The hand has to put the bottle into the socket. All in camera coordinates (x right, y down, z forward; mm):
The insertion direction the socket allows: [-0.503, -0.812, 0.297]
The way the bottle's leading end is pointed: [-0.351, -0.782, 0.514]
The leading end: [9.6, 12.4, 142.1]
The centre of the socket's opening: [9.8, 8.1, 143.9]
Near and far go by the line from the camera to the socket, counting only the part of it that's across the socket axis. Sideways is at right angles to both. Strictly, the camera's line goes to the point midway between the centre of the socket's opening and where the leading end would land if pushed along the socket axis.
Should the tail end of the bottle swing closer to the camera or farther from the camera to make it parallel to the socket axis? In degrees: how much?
14° farther

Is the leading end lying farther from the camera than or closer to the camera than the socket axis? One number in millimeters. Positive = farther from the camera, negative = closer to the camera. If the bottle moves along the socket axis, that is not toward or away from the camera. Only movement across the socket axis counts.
-0.8

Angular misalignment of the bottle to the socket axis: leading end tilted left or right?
right

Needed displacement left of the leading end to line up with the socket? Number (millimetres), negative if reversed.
-2.4
